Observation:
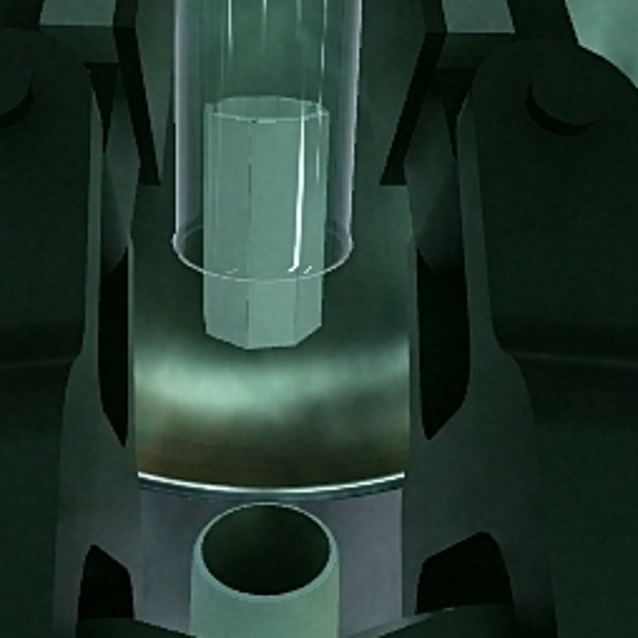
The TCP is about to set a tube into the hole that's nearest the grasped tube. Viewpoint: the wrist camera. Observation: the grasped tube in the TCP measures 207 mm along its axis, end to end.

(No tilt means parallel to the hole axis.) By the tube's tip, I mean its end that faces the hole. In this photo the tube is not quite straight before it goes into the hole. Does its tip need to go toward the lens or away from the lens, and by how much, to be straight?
Toward the lens, 4°

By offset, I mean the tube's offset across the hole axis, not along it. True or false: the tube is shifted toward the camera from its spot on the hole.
False

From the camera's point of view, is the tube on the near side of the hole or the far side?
The far side.

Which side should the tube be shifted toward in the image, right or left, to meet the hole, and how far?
Right, 1.4 mm
